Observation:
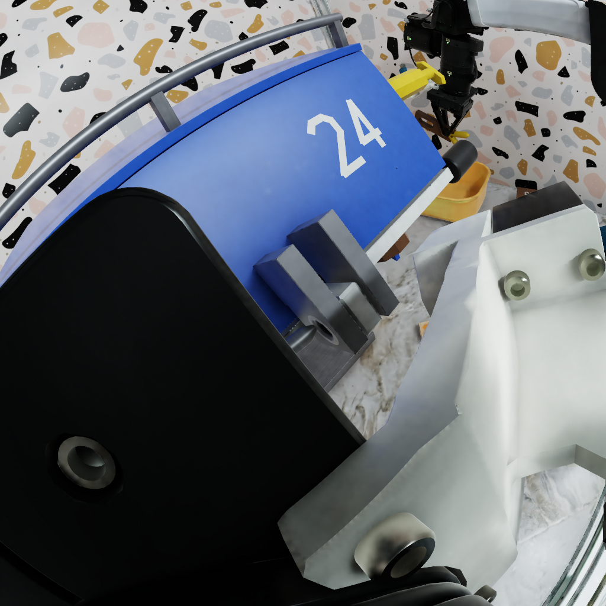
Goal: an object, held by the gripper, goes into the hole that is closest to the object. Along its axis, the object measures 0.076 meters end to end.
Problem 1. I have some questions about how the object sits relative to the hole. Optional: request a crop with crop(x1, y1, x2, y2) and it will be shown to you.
crop(270, 280, 370, 380)
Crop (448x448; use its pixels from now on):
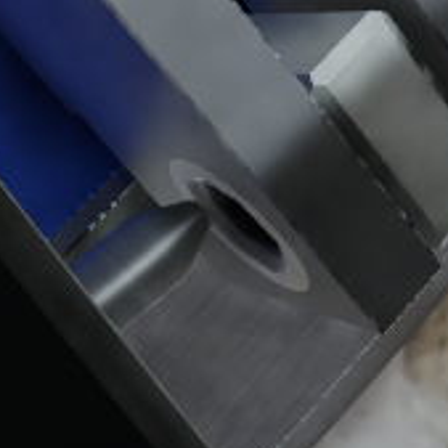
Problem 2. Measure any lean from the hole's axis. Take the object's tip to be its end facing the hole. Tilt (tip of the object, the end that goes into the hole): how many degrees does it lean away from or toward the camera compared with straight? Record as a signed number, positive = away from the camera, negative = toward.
-5°
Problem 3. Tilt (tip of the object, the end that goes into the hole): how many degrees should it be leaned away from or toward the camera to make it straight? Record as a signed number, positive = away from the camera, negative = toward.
5°
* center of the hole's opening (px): (238, 225)
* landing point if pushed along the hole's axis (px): (216, 196)
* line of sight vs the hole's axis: 76°
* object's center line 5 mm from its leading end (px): (156, 248)
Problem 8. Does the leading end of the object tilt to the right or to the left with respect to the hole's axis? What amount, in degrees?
7° right
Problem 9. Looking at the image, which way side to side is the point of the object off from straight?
Right
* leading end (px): (202, 210)
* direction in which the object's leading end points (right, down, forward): [0.77, -0.62, 0.17]
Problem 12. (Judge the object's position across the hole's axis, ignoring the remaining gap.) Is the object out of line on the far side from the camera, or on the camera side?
On the camera side, 2 mm.
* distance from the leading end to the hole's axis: 4 mm
